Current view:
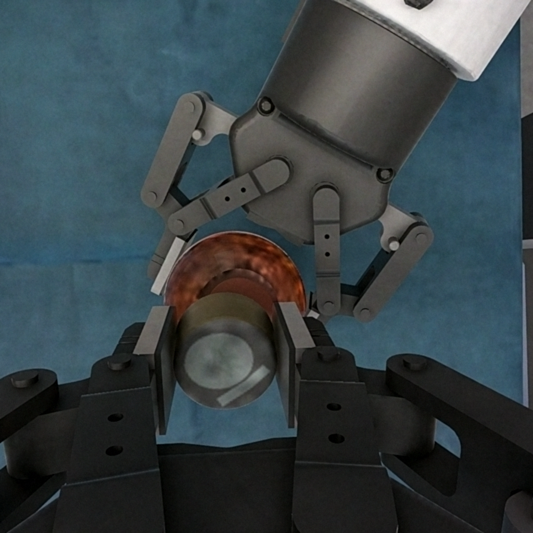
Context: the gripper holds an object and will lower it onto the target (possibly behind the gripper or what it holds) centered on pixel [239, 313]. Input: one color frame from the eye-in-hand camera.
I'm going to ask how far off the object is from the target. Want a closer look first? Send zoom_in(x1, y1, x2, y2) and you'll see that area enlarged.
zoom_in(120, 250, 320, 450)
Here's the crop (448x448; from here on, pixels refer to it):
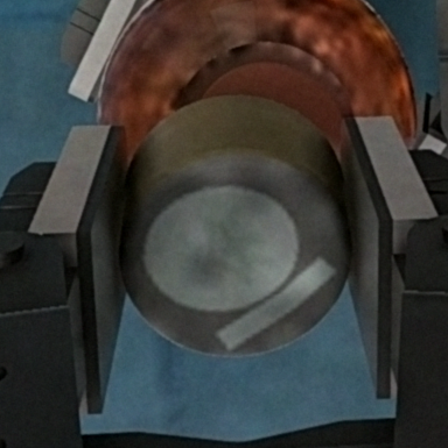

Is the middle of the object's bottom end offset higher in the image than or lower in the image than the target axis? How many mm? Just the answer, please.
lower, 5.6 mm

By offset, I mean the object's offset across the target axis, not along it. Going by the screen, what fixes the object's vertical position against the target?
Bring it higher

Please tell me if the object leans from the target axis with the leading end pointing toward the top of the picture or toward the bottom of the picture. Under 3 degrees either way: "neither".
up

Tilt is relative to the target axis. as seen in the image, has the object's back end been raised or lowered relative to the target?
it's been lowered.

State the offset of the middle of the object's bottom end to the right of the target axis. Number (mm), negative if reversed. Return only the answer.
-5.4

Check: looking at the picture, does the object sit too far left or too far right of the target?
Too far left

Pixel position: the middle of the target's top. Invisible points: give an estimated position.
(267, 142)

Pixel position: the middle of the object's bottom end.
(235, 197)

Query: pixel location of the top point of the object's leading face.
(235, 94)

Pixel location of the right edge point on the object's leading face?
(344, 195)

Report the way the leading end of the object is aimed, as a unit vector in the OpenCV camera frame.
[-0.09, -0.31, 0.95]

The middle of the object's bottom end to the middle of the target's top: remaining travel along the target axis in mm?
Hard to tell from nearly end-on: about 11 to 30 mm. A side view would settle it.

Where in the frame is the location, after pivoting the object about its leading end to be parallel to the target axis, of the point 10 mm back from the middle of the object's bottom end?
(235, 207)

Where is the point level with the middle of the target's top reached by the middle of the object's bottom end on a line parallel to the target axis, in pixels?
(233, 177)

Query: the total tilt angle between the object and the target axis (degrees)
18 degrees
